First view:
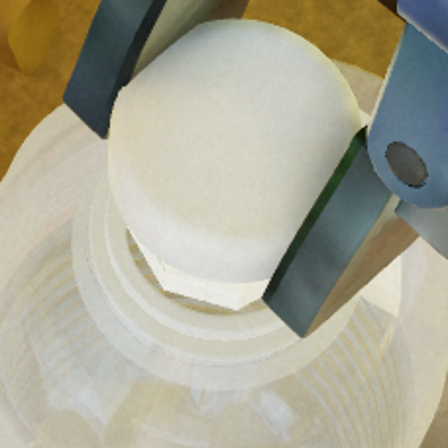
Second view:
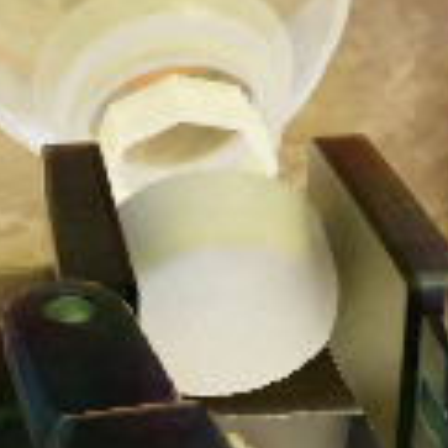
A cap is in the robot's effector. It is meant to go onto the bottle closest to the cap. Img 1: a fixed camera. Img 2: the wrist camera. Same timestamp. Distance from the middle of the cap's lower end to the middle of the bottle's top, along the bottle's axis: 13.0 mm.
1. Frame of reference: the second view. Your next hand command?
It's lined up and straight, so slide it straight on.
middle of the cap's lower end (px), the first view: (234, 162)
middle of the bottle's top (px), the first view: (227, 197)
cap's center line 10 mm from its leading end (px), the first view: (236, 134)
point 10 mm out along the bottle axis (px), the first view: (232, 171)
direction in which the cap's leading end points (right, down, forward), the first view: [0.01, 0.33, 0.94]
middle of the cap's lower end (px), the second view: (205, 253)
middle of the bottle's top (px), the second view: (187, 180)
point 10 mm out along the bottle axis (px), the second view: (201, 236)
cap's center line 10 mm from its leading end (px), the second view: (219, 318)
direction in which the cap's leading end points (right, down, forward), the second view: [-0.02, -0.60, 0.80]
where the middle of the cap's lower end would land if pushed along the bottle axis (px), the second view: (187, 180)
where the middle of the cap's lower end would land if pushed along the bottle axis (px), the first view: (228, 196)
